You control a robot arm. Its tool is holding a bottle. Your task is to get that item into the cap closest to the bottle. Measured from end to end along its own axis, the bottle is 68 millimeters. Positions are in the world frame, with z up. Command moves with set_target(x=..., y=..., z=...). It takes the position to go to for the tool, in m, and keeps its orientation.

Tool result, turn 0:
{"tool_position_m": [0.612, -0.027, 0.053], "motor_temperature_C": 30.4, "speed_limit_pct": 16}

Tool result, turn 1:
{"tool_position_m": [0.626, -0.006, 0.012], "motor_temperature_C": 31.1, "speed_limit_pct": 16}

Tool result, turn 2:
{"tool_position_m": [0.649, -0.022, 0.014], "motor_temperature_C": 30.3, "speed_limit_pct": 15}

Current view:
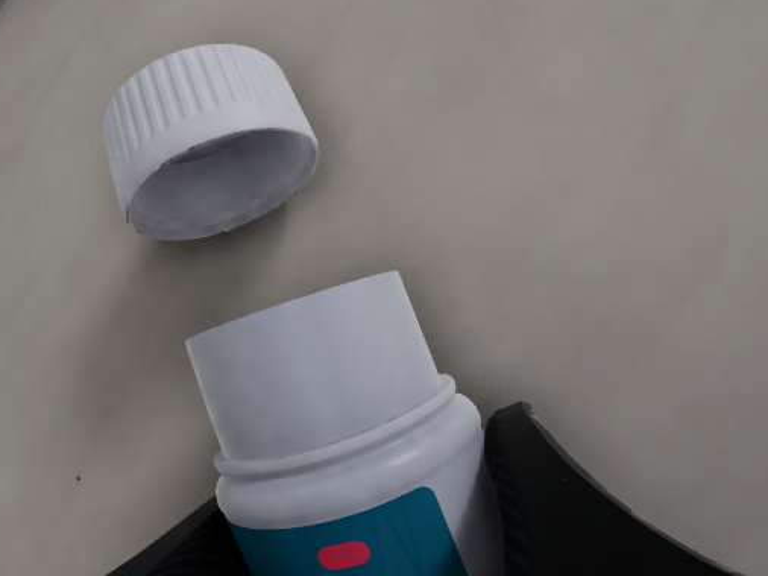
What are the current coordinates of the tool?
[0.649, -0.022, 0.014]
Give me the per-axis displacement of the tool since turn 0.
[0.037, 0.005, -0.039]
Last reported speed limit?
15%
